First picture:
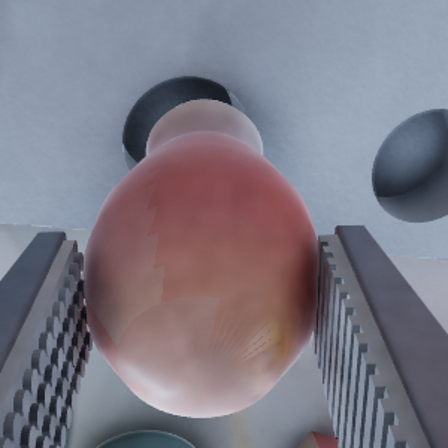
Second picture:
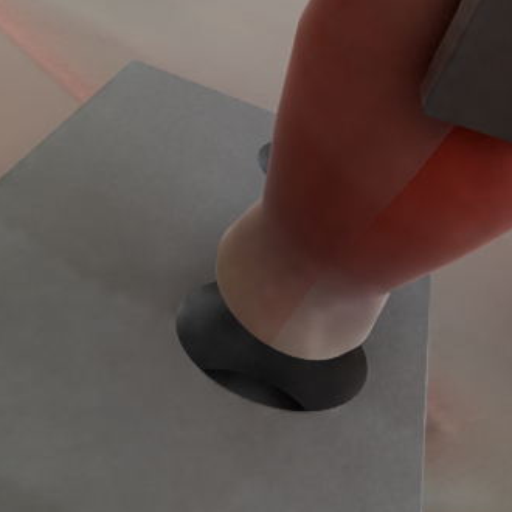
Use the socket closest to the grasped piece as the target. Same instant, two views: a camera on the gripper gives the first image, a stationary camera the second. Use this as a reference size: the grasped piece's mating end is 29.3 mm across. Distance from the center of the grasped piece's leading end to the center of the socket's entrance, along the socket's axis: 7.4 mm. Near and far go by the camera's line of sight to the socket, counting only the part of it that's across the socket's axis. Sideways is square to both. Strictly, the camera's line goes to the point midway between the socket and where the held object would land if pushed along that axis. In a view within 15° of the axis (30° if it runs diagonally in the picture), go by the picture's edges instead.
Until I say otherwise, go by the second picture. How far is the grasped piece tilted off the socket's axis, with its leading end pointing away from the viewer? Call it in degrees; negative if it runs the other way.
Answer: 8
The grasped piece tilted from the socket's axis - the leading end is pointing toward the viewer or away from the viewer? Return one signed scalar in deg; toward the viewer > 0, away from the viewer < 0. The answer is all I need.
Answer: -8
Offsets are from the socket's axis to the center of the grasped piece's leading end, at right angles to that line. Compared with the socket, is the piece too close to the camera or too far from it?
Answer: Too far
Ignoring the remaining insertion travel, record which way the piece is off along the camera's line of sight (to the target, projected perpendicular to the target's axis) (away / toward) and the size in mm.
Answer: Away, 3 mm
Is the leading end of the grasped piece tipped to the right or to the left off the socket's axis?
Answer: Left
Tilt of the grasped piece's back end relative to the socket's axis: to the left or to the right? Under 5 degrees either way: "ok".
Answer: Right
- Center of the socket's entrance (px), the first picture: [187, 141]
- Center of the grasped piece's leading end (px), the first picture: [204, 149]
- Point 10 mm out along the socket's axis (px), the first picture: [193, 152]
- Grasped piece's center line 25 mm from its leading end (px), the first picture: [203, 203]
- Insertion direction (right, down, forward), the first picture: [-0.14, -0.41, 0.90]
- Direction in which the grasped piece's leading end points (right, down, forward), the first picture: [0.04, -0.57, 0.82]
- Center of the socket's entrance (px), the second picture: [274, 340]
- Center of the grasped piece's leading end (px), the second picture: [289, 293]
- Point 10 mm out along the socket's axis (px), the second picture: [293, 291]
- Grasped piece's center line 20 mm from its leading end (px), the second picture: [353, 209]
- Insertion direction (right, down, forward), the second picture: [-0.34, 0.81, 0.49]
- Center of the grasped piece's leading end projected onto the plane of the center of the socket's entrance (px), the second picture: [275, 329]
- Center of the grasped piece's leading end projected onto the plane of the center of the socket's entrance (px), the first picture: [199, 141]
